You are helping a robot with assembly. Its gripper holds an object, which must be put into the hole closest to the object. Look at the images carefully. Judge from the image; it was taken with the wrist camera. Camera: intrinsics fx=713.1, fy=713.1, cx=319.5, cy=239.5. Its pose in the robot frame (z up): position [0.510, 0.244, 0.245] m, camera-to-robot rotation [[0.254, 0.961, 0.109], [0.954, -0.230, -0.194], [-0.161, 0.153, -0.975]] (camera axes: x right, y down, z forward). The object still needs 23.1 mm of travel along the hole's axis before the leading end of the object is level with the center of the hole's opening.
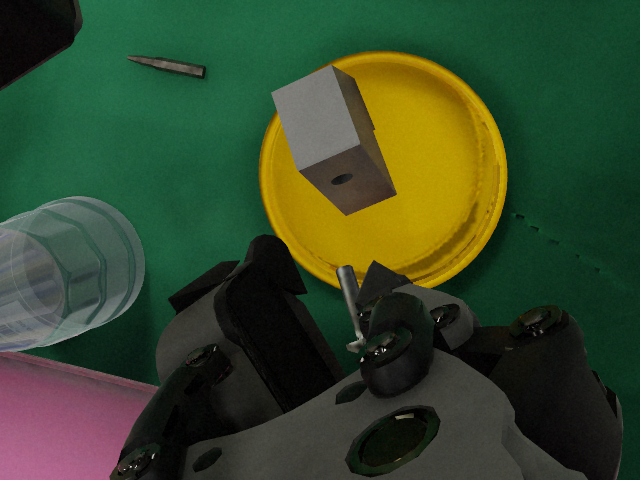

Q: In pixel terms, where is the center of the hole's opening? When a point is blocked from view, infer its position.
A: [342, 179]
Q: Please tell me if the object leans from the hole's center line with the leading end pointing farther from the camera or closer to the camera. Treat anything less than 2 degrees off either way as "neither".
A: Closer
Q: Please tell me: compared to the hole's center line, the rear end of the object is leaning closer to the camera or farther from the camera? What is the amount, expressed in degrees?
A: Farther, 7 degrees
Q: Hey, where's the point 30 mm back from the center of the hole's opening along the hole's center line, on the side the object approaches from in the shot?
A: [377, 279]
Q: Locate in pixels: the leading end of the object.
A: [343, 267]
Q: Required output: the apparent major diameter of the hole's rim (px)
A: 23 px
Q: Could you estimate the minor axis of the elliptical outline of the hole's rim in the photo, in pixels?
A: 9 px
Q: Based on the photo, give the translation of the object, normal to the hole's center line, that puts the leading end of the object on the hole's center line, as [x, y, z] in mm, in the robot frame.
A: [-1.5, 7.7, 0.8]
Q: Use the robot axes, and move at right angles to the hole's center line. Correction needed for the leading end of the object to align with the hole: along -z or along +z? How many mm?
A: +z, 0.8 mm
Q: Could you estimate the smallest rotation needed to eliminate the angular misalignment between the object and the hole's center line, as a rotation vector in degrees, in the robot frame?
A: [0, -7, 2]
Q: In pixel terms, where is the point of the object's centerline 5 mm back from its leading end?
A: [349, 284]
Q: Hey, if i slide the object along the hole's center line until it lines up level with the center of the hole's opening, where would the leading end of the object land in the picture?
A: [317, 191]
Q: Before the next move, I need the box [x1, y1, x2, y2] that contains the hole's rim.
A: [331, 173, 353, 184]
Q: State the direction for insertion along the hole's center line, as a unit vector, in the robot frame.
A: [-0.91, -0.14, -0.39]
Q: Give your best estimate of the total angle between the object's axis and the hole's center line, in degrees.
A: 7 degrees
